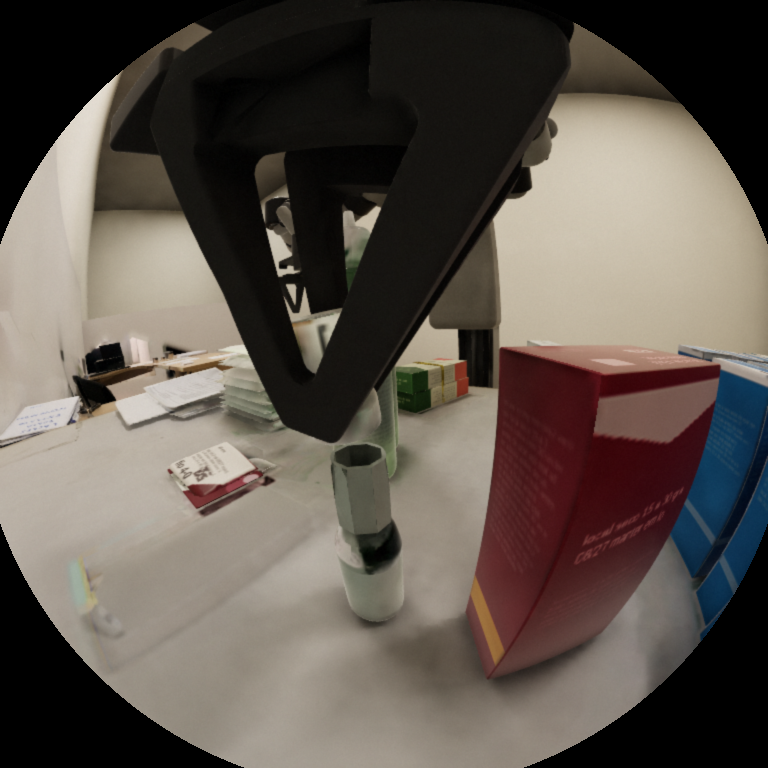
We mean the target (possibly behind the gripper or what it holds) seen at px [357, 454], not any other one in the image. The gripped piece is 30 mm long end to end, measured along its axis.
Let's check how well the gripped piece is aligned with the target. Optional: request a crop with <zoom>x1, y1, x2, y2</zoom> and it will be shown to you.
<zoom>240, 270, 530, 560</zoom>
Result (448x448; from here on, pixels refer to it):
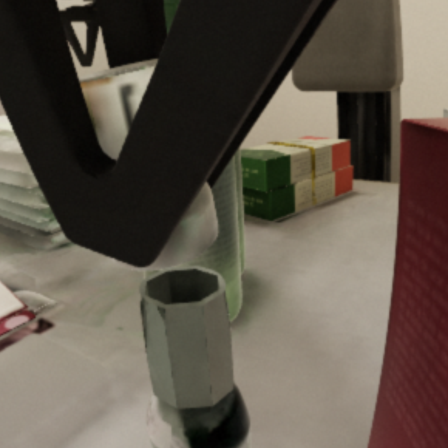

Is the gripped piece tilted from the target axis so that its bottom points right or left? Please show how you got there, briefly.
Bottom at [162, 239]
20 mm back along its center line: [134, 127]
If it were straight, that would be at [151, 123]
The difference has a component of 16.2 px left
At about 6.19 px/mm, that's 16.2 / 6.19 = 2.6 mm
Its upper end leans asin(2.6 / 20) = 7° that way, so its bottom points right
Final answer: Right

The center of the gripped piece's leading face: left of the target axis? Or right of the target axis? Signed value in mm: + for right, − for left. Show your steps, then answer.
Bottom at [162, 239], target at [181, 285]
Gap along the axis ≈ 10.0 mm
Pushed straight on, it lands at [168, 289]
Its miss has a component of 14.2 px left
Scale that way ≈ 5.47 px/mm
Offset = 14.2 / 5.47 = 2.6 mm
Final answer: -2.6

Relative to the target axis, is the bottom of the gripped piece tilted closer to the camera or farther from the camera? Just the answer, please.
Farther

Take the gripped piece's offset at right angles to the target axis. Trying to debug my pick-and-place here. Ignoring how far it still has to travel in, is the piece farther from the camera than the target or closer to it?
Closer

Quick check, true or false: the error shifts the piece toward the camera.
True

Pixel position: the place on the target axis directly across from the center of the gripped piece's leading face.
[176, 235]
